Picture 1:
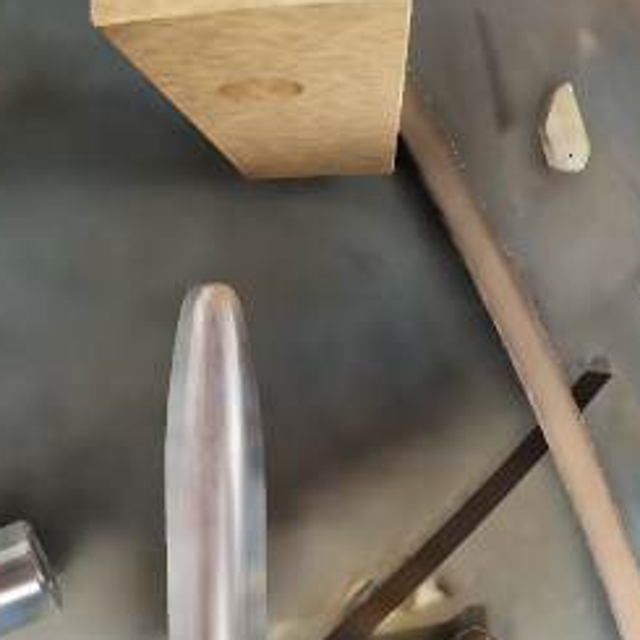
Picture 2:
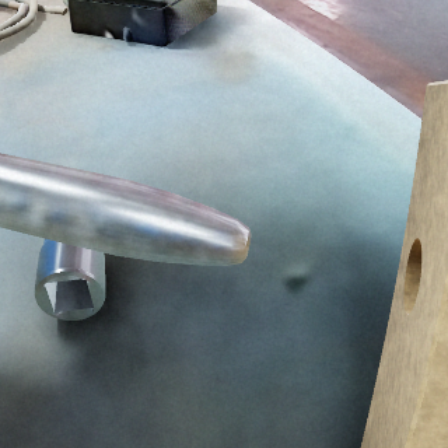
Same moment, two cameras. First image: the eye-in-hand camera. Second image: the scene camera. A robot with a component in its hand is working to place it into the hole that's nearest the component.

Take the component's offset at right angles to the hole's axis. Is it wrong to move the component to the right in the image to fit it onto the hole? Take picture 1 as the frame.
No
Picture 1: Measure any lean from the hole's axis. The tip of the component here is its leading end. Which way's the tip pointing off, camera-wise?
Away from the camera.
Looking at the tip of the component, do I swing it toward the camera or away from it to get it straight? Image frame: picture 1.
Toward
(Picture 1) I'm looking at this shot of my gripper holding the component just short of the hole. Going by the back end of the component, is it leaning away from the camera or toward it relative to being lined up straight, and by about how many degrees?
Toward the camera, 6°
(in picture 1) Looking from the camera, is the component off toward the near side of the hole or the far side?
Far side
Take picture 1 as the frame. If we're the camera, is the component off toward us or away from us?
away from us
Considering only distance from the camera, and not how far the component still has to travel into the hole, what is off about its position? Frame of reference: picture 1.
It is too far from the camera
